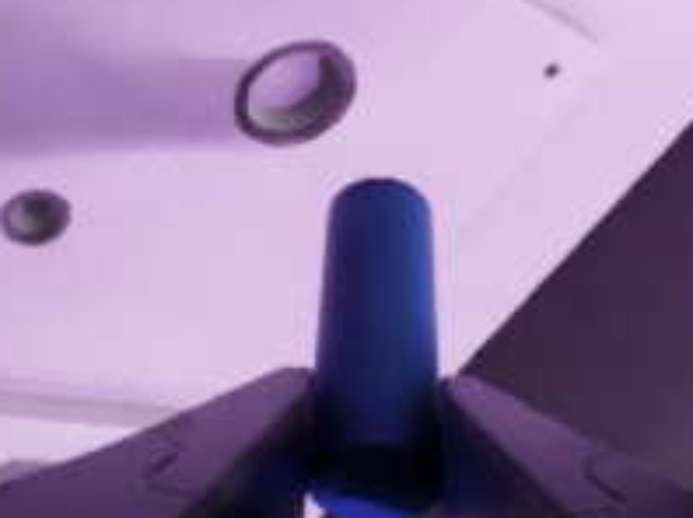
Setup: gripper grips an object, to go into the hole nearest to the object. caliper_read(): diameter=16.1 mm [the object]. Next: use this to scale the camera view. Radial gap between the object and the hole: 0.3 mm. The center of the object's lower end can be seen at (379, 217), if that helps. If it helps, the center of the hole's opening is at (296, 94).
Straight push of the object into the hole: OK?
No. Tilt the object's rear end 18° right and 15° away from the camera, pivoting on its leading end. Shift the object 2.6 mm left and 4.1 mm toward the camera. Then push it straight in.
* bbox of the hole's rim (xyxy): [247, 52, 344, 134]
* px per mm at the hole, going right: 6.0
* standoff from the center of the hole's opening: 29.4 mm
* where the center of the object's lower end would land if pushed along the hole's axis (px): (318, 103)
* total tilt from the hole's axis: 23°
